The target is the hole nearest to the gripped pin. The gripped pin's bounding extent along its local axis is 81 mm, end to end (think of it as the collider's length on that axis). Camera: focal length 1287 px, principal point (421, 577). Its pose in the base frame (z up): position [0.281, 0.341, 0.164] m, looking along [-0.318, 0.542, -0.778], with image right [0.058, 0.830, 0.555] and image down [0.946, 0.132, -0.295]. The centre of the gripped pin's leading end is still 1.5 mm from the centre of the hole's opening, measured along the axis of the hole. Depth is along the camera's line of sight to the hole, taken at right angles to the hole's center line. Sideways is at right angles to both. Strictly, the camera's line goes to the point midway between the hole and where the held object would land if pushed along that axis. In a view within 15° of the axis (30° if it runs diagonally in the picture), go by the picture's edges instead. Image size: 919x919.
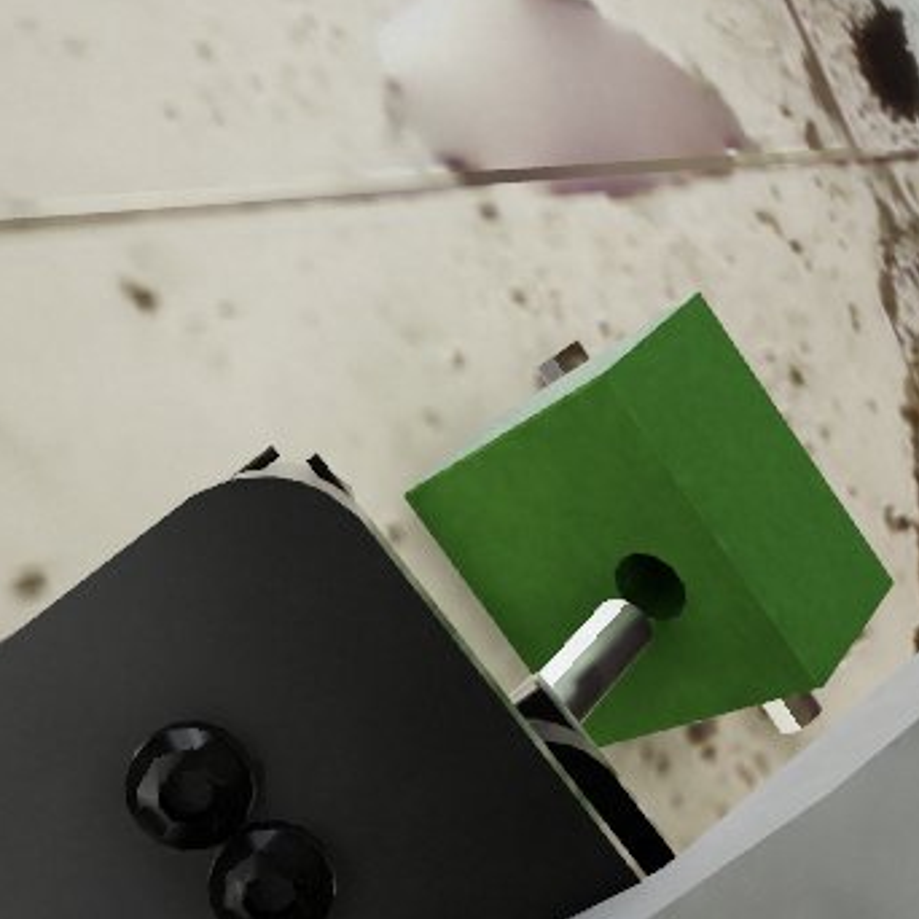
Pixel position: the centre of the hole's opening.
(649, 587)
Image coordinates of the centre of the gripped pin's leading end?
(626, 623)
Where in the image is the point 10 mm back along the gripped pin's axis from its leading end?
(591, 663)
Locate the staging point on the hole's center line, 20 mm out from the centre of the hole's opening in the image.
(580, 664)
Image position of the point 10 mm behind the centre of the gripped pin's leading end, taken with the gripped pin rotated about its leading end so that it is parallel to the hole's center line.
(593, 661)
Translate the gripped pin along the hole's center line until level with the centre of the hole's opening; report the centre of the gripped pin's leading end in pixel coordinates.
(631, 618)
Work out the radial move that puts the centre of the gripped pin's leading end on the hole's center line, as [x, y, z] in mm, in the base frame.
[-2.6, -2.3, 6.9]
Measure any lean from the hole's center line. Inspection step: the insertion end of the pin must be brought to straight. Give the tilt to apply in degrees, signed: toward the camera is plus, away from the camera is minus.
-4°
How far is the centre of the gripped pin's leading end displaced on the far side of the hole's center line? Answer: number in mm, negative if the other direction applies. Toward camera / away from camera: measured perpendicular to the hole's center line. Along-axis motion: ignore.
7.7
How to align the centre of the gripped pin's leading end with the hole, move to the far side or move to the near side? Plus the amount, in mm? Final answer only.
7.7 mm to the near side
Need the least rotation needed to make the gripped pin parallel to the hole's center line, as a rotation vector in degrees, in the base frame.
[-3, -2, -1]
